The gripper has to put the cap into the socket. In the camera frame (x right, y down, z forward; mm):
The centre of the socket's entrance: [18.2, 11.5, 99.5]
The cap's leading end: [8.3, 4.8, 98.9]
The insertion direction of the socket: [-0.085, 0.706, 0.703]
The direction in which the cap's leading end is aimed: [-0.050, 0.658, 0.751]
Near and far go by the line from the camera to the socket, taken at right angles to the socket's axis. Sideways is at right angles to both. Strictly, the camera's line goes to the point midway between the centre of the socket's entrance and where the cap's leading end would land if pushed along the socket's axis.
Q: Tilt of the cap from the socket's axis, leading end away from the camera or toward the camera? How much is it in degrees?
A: away, 4 degrees
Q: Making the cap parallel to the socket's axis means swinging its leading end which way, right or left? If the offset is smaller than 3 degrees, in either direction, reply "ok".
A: ok
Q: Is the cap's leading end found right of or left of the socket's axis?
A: left
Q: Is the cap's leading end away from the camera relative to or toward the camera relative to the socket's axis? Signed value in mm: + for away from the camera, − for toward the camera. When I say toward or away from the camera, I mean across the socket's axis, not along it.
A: 1.1
